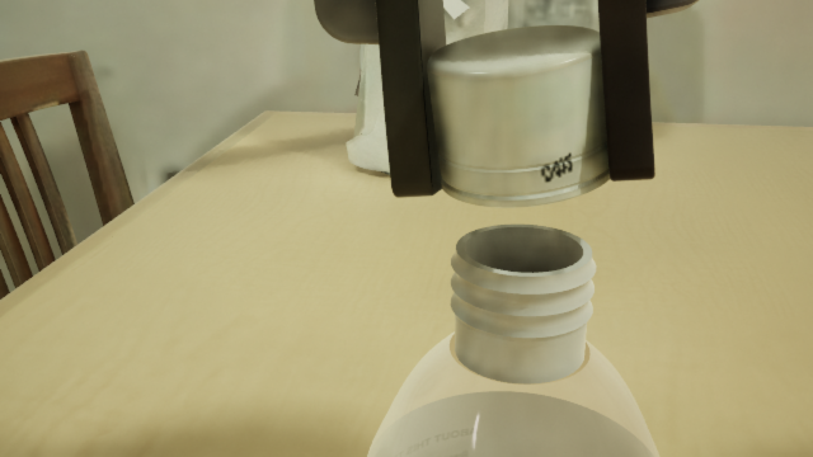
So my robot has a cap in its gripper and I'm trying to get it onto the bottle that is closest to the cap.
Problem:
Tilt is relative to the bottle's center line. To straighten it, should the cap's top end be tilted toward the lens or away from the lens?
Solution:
Away from the lens, 4.4 degrees.

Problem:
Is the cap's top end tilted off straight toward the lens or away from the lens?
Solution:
Toward the lens, 4.4 degrees.

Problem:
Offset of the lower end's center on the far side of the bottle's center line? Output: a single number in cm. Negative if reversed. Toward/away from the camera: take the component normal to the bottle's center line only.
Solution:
0.33

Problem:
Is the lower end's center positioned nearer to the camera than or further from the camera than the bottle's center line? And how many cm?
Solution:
Further, 0.33 cm

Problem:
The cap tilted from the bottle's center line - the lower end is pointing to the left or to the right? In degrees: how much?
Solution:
Right, 7.7°
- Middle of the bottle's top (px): (523, 248)
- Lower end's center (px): (527, 172)
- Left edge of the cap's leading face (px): (440, 179)
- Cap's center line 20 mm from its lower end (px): (516, 64)
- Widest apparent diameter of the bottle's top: 138 px
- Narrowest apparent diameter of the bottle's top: 53 px
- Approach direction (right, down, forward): [0.01, 0.93, 0.36]

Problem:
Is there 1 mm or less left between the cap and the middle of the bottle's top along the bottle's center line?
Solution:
No
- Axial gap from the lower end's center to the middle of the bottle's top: 1.37 cm
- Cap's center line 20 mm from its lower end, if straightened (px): (532, 62)
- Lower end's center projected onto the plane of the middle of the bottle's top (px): (524, 241)
